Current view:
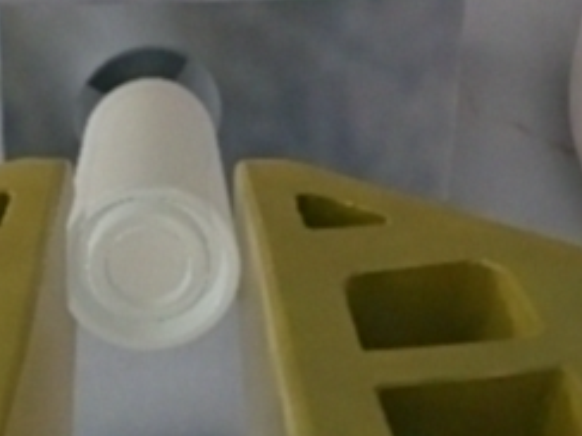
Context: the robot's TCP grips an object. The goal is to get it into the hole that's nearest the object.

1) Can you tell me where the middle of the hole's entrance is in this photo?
(148, 114)
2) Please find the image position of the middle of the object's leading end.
(150, 142)
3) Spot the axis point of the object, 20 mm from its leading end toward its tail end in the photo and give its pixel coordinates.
(149, 193)
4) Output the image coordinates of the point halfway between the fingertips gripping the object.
(148, 190)
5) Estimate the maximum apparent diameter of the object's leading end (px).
131 px
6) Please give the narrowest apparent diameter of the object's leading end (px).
124 px
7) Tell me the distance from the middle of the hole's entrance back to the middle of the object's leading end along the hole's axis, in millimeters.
2.8 mm
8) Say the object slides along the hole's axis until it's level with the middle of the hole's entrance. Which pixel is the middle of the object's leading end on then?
(147, 132)
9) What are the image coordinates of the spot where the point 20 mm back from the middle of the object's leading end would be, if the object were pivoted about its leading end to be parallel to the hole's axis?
(172, 227)
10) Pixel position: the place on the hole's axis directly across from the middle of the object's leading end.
(151, 124)
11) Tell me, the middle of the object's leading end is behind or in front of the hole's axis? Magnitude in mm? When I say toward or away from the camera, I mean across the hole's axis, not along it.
Behind, 2.3 mm
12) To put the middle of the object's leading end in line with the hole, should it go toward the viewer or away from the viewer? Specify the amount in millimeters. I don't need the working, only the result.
Toward, 2.3 mm
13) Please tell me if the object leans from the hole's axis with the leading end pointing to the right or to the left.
Right
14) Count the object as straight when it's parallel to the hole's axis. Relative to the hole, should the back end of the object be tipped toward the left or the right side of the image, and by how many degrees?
Toward the right side, 4 degrees
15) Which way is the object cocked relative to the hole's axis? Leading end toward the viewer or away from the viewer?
Away
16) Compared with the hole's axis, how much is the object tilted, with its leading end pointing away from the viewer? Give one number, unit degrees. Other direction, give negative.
12
